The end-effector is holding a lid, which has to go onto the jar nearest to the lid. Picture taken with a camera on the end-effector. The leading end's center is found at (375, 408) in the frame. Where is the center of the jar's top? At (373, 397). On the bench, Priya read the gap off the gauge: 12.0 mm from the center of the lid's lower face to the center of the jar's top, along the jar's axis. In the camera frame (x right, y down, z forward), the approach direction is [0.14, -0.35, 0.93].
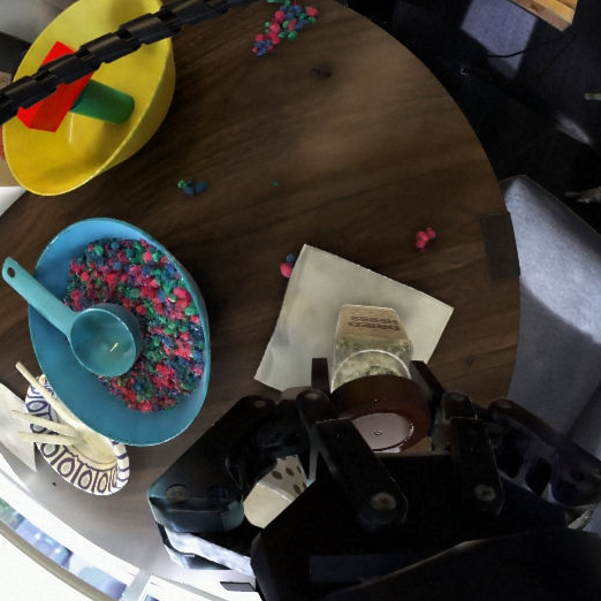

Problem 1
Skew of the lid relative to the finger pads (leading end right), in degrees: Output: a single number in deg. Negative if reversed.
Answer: 1
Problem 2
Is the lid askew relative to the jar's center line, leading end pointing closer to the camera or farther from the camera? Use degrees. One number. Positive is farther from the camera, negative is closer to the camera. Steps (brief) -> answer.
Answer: If it were straight, the lid would be seen about 30° from end-on
It's seen about 54° from end-on
Its rear end leans 54 - 30 = 24° farther from the camera, so its leading end points closer to the camera
Answer: -24
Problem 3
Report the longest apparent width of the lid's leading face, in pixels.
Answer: 103 px
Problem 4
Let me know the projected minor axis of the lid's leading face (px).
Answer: 61 px
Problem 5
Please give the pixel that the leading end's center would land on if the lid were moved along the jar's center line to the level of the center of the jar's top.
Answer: (374, 395)
